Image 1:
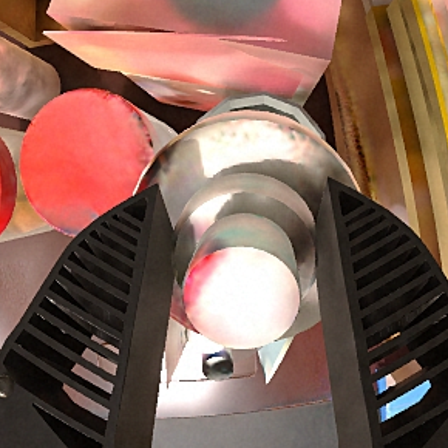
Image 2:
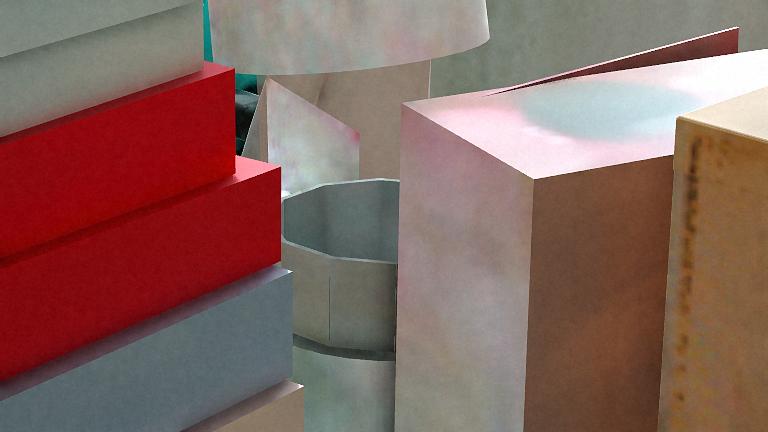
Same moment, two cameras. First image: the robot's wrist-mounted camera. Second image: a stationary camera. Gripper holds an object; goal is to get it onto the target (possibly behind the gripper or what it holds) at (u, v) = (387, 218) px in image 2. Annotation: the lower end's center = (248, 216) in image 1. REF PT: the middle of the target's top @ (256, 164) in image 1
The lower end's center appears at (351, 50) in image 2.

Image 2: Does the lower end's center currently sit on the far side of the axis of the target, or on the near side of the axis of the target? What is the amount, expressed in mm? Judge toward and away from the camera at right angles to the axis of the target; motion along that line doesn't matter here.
14 mm to the far side

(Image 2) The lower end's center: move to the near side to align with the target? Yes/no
yes

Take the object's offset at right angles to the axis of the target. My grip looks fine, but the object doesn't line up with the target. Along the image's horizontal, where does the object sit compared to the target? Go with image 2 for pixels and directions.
To the left of it.

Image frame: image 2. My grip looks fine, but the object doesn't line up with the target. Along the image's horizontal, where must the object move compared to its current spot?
To the right of it.

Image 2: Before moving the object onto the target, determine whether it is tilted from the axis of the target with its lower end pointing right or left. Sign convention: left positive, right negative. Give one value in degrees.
-7

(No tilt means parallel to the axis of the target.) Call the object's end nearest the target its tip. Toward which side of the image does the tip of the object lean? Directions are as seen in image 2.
Right

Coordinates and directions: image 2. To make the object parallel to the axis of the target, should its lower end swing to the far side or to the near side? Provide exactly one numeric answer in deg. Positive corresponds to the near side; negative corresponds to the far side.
-8

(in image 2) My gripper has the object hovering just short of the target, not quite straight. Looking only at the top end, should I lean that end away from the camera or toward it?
Toward the camera.
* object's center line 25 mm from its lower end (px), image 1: (246, 244)
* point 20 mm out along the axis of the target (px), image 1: (256, 163)
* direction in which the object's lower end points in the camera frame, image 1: [0.03, -0.06, 1.00]
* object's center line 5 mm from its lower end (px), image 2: (349, 27)
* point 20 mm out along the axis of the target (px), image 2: (389, 132)
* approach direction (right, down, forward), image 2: [-0.02, 0.94, 0.34]
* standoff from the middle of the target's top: 35 mm
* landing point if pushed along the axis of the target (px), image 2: (349, 197)
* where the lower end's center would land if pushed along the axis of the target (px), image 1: (250, 208)

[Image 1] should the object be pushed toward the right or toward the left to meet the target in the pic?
toward the right
